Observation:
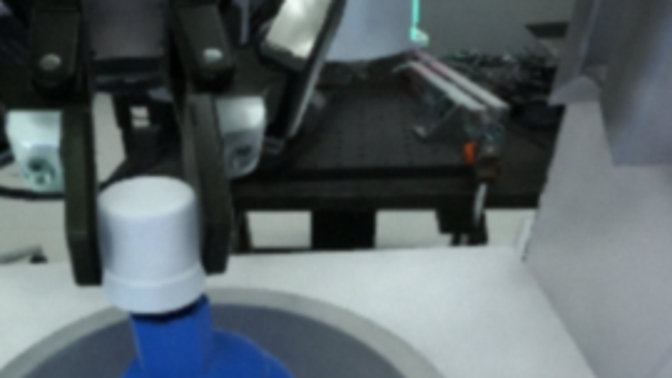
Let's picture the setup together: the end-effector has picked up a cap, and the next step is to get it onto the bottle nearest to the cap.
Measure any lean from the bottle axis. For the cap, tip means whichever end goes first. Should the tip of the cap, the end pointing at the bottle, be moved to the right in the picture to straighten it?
Yes
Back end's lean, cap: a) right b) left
a
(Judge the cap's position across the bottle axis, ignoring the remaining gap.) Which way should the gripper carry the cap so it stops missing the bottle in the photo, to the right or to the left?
It should carry it to the right.
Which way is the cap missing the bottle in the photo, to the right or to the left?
It's missing it to the left.
